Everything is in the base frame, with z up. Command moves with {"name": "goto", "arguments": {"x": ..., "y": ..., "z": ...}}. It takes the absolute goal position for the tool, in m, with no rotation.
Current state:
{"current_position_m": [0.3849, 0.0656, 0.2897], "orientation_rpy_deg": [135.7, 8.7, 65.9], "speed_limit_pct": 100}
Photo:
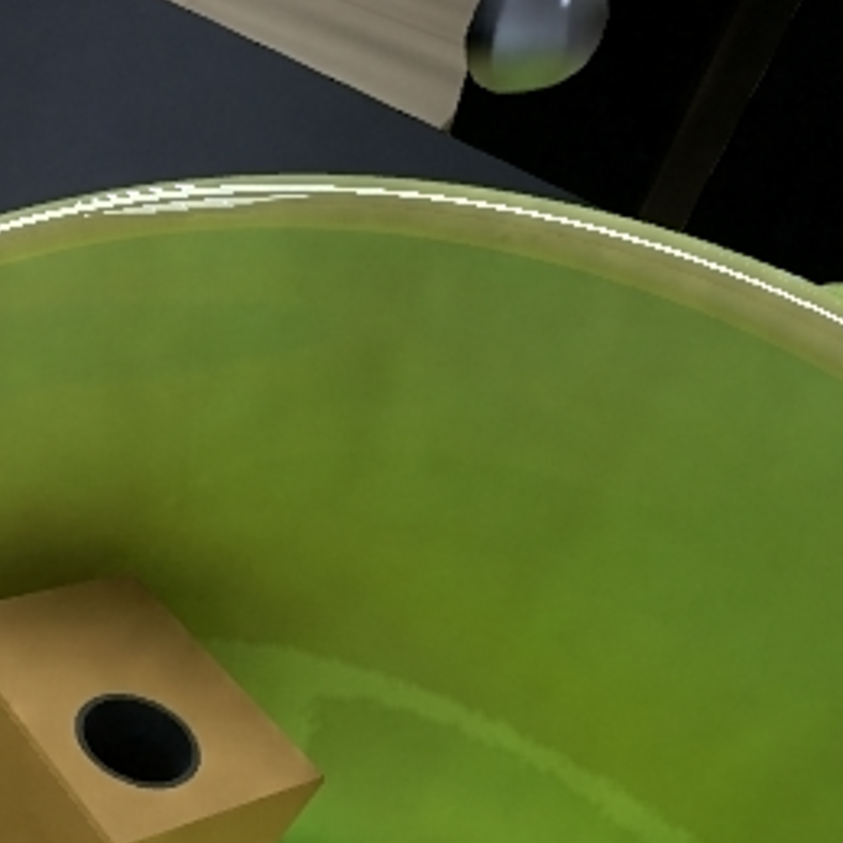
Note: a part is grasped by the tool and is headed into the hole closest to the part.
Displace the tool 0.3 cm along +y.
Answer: {"name": "goto", "arguments": {"x": 0.3849, "y": 0.0686, "z": 0.2897}}
